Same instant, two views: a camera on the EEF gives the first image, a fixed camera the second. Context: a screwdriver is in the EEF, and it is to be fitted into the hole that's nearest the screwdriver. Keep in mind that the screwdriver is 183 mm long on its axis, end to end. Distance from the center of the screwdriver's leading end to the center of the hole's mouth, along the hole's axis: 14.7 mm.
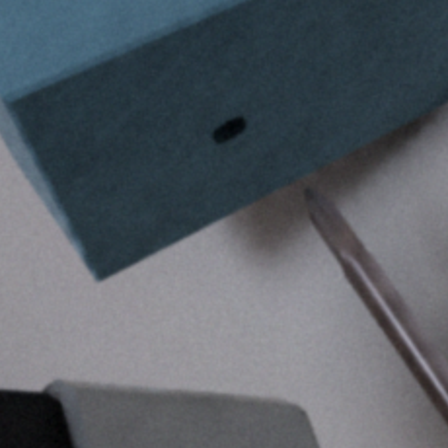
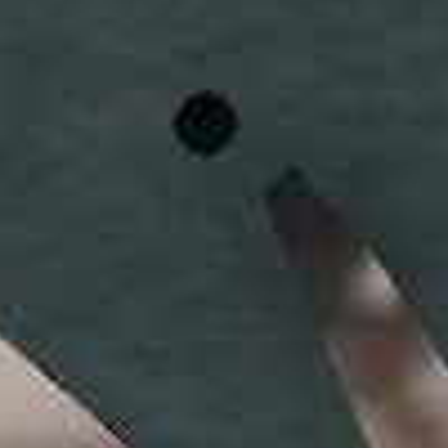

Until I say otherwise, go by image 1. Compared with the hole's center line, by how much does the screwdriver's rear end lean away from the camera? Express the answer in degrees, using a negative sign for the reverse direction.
-1
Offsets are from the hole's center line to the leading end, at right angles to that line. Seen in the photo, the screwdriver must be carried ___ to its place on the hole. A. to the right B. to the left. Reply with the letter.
B
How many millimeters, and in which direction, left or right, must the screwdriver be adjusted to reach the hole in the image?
4 mm, left
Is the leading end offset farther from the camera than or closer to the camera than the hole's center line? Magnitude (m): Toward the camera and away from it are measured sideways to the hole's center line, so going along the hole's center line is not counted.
0.003 m closer
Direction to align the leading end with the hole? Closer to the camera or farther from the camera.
Farther
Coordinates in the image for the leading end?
(306, 189)
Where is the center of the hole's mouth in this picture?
(229, 130)
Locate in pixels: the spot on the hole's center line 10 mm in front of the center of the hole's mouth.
(267, 184)
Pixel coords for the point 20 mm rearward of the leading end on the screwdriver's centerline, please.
(383, 301)
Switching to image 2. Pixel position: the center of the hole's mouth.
(206, 124)
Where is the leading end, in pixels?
(284, 178)
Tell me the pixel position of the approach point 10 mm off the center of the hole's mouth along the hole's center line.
(215, 157)
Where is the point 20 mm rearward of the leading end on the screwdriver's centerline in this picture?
(338, 276)
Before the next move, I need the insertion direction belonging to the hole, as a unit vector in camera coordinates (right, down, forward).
[-0.18, -0.49, 0.85]
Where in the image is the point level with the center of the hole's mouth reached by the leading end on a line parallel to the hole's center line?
(260, 127)
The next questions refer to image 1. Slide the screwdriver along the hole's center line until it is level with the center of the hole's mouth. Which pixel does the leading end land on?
(249, 107)
